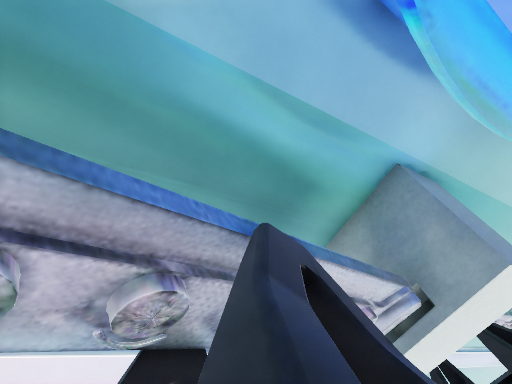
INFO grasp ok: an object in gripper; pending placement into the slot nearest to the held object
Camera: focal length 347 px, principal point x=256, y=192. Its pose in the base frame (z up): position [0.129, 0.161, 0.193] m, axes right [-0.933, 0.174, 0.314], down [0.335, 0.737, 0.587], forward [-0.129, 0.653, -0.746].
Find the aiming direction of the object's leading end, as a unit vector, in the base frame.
[-0.59, 0.79, -0.14]
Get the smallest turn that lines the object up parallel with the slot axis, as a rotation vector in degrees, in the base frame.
[6, 6, 11]
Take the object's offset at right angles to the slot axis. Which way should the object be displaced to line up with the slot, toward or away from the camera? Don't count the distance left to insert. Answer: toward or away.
away
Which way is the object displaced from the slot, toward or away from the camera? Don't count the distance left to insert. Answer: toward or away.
toward
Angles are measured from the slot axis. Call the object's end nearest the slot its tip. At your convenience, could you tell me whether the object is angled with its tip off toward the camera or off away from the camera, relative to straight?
Away
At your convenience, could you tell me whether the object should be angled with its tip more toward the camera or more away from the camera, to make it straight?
Toward
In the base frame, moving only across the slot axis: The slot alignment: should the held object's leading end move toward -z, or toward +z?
-z
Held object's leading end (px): x=382, y=316
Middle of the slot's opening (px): x=399, y=317
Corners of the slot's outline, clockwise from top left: x=368, y=328, x=416, y=282, x=435, y=305, x=383, y=351
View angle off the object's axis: 21.5°
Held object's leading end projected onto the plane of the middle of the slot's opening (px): x=418, y=319
